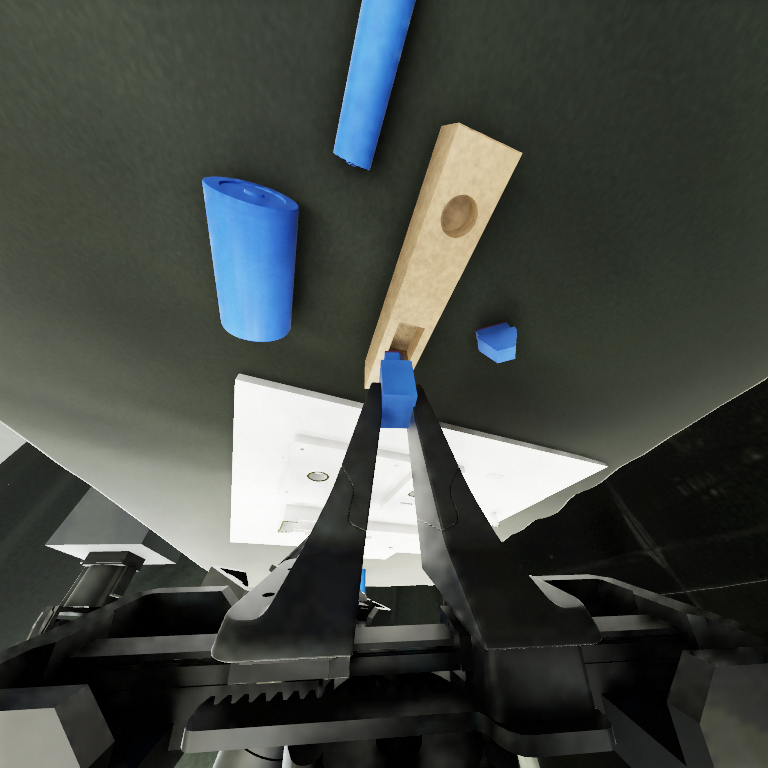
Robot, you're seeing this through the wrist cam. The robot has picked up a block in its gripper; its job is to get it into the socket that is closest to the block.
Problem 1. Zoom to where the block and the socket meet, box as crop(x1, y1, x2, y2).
crop(300, 260, 480, 440)
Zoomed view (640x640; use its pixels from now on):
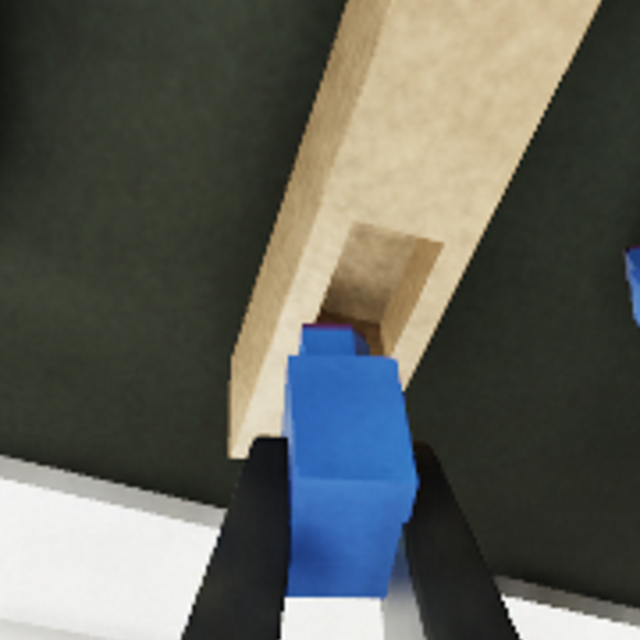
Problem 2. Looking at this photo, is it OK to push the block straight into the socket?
No. Swing the block's tail end 3° toward the viewer, pivoting on its leading end. Twist it 13° clockwise, as seen from its tail end. Shift the block 7 mm to the right and 5 mm away from the viewer. Then push it straight in.
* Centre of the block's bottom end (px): (327, 374)
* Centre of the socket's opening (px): (371, 297)
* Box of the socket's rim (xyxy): [304, 219, 445, 365]
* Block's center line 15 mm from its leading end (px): (336, 462)
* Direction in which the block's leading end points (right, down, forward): [-0.04, -0.73, 0.68]
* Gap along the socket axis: 22 mm
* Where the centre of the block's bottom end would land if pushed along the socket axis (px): (317, 277)
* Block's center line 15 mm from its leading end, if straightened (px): (336, 457)
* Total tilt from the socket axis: 3°
